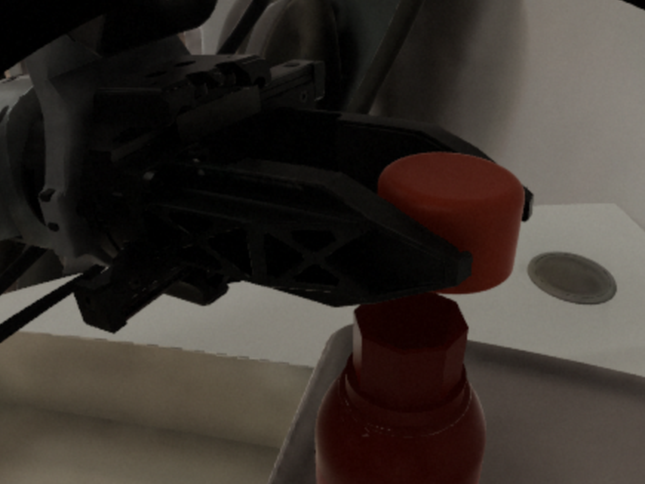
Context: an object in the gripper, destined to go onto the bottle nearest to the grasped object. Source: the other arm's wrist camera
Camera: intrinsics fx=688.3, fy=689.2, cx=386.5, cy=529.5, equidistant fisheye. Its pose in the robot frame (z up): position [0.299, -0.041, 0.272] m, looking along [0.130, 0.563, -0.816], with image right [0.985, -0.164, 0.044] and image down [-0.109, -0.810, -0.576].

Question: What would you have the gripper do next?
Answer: Move the object 5.8 mm left and 12.4 mm closer to the camera. Then push it straight on.
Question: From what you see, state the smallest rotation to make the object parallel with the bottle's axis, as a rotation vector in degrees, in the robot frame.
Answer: [1, 0, 0]
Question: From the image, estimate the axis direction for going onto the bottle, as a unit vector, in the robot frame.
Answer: [0.00, 0.00, -1.00]
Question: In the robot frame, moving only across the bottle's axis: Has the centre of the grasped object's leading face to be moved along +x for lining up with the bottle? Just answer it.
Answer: No
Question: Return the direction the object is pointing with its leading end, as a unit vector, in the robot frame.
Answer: [0.01, -0.02, -1.00]
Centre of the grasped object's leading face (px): (444, 257)
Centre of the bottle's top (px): (411, 319)
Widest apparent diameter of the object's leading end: 138 px
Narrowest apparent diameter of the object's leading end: 68 px
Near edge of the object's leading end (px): (442, 294)
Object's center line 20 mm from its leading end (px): (452, 176)
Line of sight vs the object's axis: 59.5°
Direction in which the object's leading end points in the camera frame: [-0.03, 0.59, 0.80]
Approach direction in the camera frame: [-0.04, 0.58, 0.82]
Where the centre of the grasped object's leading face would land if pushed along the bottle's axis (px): (441, 289)
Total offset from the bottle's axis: 13.7 mm
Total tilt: 1.5°
